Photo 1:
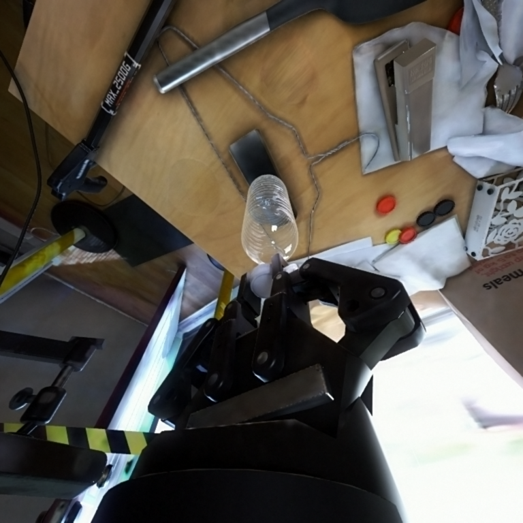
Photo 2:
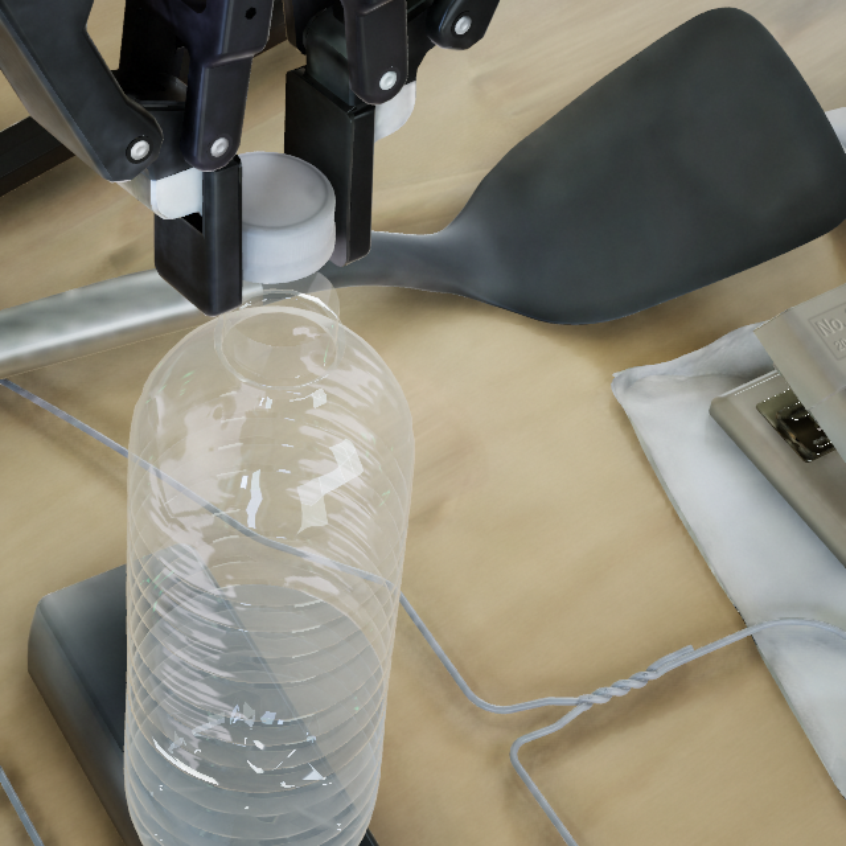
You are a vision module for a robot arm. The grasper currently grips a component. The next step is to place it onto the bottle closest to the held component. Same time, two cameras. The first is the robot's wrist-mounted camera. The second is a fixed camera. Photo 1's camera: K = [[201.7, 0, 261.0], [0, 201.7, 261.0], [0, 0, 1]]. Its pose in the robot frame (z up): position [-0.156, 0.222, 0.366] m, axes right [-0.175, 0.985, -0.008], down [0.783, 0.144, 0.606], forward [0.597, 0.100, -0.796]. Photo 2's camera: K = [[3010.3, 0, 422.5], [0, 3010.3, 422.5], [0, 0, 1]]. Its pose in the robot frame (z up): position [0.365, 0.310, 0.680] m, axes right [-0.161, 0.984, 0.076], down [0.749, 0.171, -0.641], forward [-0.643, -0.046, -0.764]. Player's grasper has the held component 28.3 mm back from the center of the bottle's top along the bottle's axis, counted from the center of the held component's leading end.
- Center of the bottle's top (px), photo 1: [270, 258]
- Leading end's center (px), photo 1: [266, 277]
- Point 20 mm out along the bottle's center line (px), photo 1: [271, 271]
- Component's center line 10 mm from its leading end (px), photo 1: [267, 284]
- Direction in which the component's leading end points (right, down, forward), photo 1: [-0.01, -0.50, 0.86]
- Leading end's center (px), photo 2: [264, 238]
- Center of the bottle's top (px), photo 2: [279, 334]
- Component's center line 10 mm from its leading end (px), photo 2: [267, 199]
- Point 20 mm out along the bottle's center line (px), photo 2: [283, 269]
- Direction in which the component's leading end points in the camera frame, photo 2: [-0.10, 0.73, 0.68]
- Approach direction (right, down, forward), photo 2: [-0.08, 0.64, 0.76]
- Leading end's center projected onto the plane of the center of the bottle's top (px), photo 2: [259, 332]
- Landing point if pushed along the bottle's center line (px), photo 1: [266, 257]
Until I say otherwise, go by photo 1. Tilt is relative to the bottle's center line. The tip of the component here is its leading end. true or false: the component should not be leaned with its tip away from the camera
true
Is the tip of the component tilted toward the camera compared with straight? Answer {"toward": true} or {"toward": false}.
{"toward": false}
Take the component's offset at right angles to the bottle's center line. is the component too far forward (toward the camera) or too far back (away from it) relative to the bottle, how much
too far forward, 0.7 mm
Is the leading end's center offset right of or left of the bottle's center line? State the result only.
Left
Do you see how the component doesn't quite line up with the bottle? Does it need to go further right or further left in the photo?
It needs to go further right.
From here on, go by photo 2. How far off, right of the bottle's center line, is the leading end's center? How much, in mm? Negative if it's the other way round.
-4.2
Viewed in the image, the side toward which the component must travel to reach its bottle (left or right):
Right
